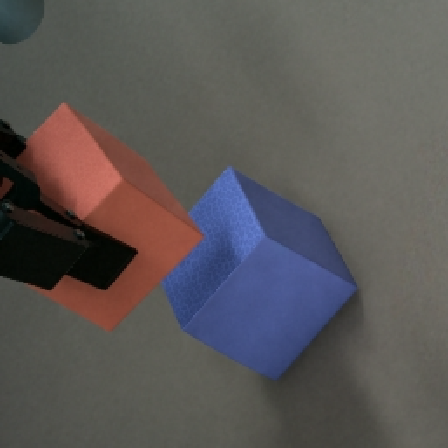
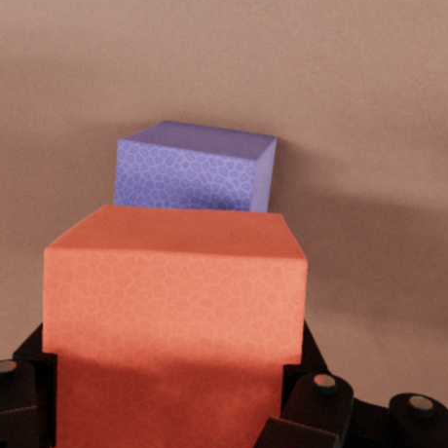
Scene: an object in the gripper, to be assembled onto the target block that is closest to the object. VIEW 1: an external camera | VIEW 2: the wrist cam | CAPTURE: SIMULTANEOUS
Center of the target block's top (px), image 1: x=205, y=246
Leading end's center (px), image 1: x=128, y=246
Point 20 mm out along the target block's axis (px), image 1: x=172, y=228
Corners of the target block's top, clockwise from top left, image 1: x=228, y=163, x=264, y=234, x=180, y=331, x=148, y=256
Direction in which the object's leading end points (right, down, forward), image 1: [0.49, 0.43, 0.76]
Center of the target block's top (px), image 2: x=177, y=218
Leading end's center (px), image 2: x=188, y=295
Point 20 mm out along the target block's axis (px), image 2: x=162, y=234
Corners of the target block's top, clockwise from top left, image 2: x=116, y=138, x=257, y=160, x=238, y=298, x=107, y=270
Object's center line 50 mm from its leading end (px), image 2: x=173, y=361
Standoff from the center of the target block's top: 44 mm
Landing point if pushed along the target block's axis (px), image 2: x=218, y=250
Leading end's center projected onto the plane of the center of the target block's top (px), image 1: x=201, y=285
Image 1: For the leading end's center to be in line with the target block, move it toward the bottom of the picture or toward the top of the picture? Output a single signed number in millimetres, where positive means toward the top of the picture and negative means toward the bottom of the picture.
+17
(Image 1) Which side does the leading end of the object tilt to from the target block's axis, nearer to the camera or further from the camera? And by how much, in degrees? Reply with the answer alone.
Further, 14 degrees
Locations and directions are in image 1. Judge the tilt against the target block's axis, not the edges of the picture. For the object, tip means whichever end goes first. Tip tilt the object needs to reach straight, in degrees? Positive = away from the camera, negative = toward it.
-14°
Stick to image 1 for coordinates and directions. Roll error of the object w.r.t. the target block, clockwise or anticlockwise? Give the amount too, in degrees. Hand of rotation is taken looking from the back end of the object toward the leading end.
Anticlockwise, 5 degrees
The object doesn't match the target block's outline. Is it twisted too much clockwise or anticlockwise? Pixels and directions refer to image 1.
anticlockwise
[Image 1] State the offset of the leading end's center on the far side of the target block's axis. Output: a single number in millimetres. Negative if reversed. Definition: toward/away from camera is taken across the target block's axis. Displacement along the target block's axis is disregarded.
-14
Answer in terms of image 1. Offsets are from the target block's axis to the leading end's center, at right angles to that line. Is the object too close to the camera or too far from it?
Too close
